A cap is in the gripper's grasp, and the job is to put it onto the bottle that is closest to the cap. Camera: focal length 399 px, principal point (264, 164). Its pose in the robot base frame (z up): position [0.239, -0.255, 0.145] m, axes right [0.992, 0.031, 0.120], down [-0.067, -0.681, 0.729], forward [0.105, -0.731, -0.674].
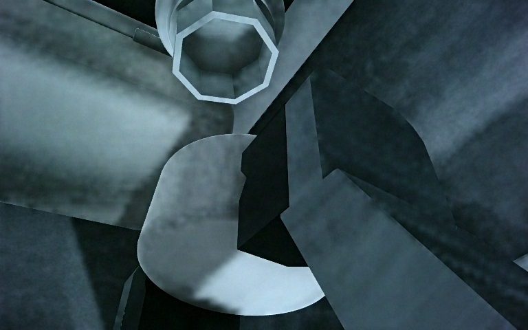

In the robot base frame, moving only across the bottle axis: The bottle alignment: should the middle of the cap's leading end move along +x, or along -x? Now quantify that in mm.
1.6 mm -x
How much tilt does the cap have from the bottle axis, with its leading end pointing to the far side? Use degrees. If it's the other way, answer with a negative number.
1.8
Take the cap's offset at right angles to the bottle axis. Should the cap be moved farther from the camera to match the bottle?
No
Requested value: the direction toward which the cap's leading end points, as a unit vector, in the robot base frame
[0.19, -0.02, -0.98]
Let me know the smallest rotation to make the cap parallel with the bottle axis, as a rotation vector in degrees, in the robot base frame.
[1, 11, 0]
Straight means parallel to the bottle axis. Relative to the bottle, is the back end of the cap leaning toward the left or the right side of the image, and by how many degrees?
Toward the left side, 11.0 degrees
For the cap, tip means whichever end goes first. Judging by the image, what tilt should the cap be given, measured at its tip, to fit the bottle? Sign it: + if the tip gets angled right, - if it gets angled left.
-11.0°
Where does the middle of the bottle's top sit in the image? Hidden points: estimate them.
(225, 62)
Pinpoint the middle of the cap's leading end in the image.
(247, 198)
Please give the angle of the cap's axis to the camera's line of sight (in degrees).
51.0
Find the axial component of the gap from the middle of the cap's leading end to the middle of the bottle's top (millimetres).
36.6
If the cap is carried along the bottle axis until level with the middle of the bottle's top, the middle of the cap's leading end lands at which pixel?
(232, 74)
